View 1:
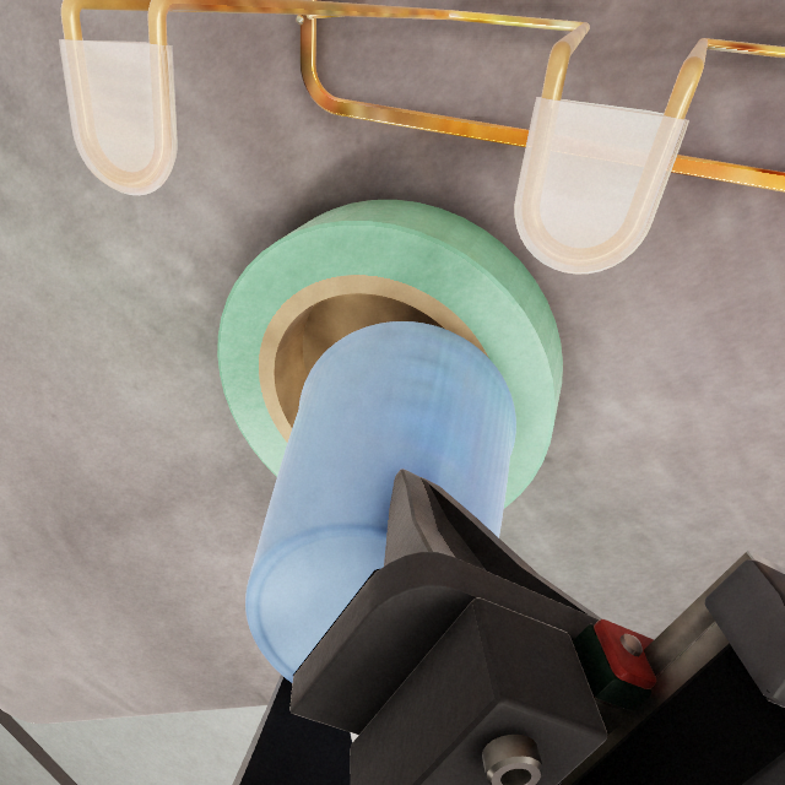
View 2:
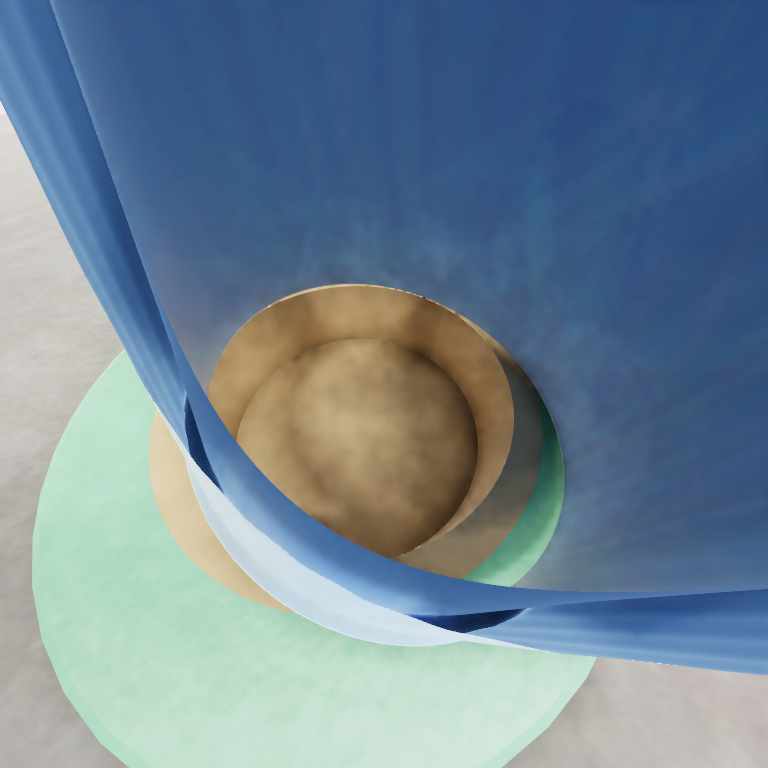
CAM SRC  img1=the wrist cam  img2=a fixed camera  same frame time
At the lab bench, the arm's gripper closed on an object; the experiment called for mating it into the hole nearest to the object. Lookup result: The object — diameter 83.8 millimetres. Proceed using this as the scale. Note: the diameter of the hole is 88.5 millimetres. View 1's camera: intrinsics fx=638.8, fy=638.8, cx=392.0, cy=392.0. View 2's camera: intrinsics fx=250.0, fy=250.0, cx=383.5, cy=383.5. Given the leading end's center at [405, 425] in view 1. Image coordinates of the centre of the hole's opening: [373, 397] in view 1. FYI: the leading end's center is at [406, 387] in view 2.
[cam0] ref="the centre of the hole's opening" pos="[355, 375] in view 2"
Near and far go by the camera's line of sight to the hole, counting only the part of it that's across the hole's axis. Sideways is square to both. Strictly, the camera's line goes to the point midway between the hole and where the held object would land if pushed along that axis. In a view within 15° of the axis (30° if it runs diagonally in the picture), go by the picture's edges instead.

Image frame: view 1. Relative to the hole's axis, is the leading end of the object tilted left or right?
left

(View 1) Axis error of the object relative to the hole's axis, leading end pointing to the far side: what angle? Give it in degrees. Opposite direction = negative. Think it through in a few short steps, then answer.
Leading end at [405, 425]
50 mm back along its center line: [390, 494]
If it were straight, that would be at [360, 506]
The difference has a component of 22.6 px to the near side
At about 2.31 px/mm, that's 22.6 / 2.31 = 9.8 mm
Its back end leans asin(9.8 / 50) = 11° that way, so its leading end points to the far side
Answer: 11

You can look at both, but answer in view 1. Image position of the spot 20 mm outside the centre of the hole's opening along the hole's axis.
[356, 423]

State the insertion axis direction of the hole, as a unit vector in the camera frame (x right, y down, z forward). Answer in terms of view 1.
[0.31, -0.48, 0.82]

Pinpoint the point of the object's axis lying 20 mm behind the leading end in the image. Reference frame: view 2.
[445, 320]

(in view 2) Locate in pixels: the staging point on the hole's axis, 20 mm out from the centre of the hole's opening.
[351, 320]

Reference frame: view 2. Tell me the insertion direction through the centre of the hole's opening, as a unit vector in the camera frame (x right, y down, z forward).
[-0.04, 0.58, 0.81]

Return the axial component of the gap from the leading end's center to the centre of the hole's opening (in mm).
10.0

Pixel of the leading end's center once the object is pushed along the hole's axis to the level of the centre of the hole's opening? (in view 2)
[402, 408]

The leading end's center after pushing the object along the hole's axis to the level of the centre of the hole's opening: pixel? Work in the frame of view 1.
[412, 412]

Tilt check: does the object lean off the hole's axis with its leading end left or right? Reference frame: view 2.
left
